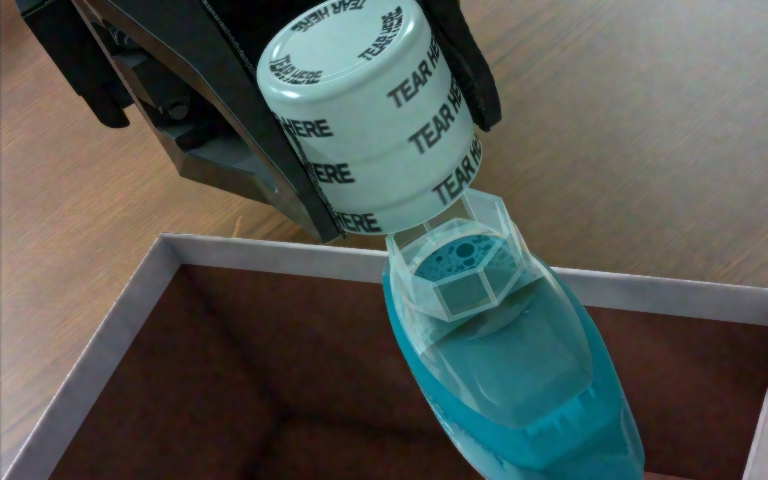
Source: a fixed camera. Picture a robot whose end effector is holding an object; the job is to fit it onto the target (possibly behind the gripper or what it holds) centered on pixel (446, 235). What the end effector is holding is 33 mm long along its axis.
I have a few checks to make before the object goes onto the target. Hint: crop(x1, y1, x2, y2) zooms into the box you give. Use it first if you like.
crop(150, 0, 570, 420)
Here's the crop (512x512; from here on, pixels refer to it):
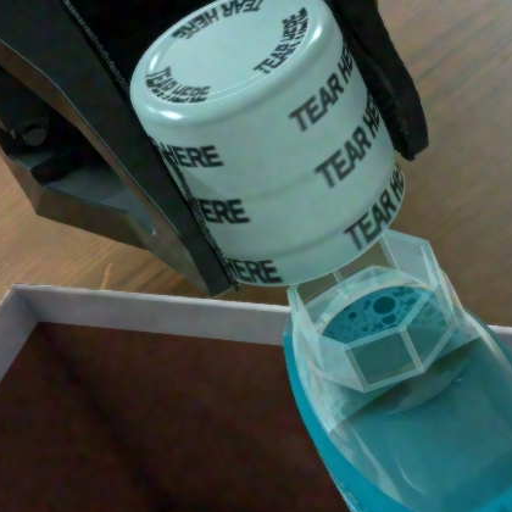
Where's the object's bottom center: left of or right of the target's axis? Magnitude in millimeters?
left, 2.8 mm
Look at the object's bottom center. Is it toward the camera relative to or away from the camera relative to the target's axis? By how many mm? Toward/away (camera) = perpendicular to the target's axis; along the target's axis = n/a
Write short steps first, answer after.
Bottom at [308, 218], target at [361, 286]
Gap along the axis ≈ 21.1 mm
Pushed straight on, it lands at [352, 307]
Its miss has a component of 15.2 px toward the camera
Scale that way ≈ 4.31 px/mm
Offset = 15.2 / 4.31 = 3.5 mm
Answer: toward, 3.5 mm
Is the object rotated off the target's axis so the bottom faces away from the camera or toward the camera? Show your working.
If it were straight, the object would be seen about 49° from end-on
It's seen about 55° from end-on
Its top leans 55 - 49 = 6° away from the camera, so its bottom points toward the camera
Answer: toward
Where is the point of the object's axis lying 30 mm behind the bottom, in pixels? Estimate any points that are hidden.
[233, 61]
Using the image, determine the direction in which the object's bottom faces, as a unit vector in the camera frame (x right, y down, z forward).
[0.36, 0.71, 0.60]
